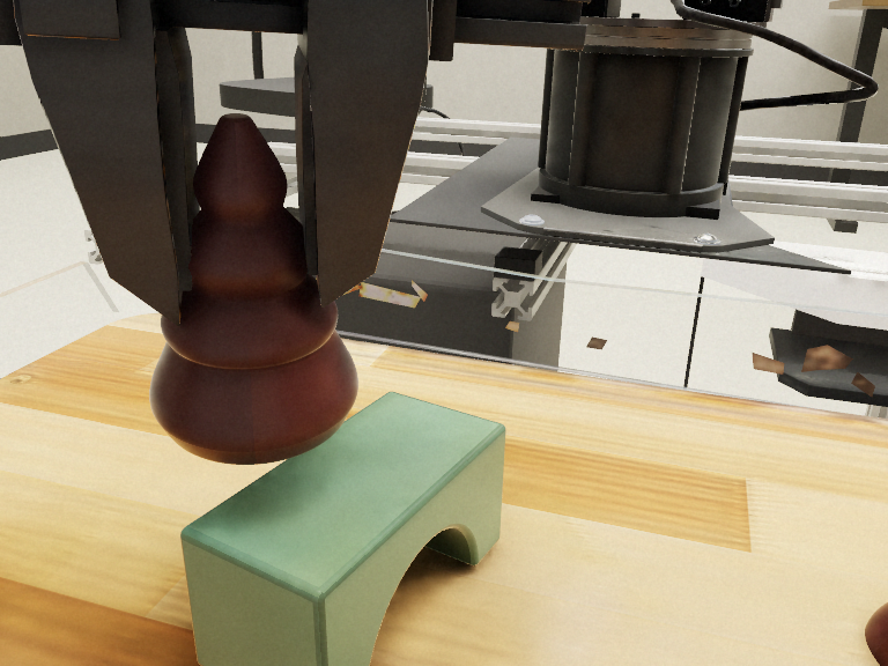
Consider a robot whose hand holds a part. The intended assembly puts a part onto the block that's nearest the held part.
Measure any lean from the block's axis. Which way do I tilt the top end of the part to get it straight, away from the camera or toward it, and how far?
Away from the camera, 7.1 degrees
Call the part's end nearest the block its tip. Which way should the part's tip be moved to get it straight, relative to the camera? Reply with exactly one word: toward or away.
toward
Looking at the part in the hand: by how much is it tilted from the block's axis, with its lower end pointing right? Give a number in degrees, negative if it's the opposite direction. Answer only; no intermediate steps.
-0.6
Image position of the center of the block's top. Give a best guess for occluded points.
(362, 469)
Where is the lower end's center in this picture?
(259, 415)
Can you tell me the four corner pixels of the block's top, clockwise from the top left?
(174, 528), (389, 387), (509, 423), (319, 597)
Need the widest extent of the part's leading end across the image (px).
182
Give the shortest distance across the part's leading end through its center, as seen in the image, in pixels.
101
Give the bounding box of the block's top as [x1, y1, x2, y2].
[174, 387, 509, 597]
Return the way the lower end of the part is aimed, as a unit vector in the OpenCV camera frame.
[-0.05, 0.87, 0.49]
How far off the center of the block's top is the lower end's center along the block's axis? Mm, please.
12.5 mm
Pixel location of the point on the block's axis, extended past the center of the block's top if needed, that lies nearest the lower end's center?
(361, 408)
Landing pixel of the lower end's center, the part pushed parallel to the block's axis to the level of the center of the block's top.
(264, 476)
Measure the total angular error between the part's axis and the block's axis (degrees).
7.1
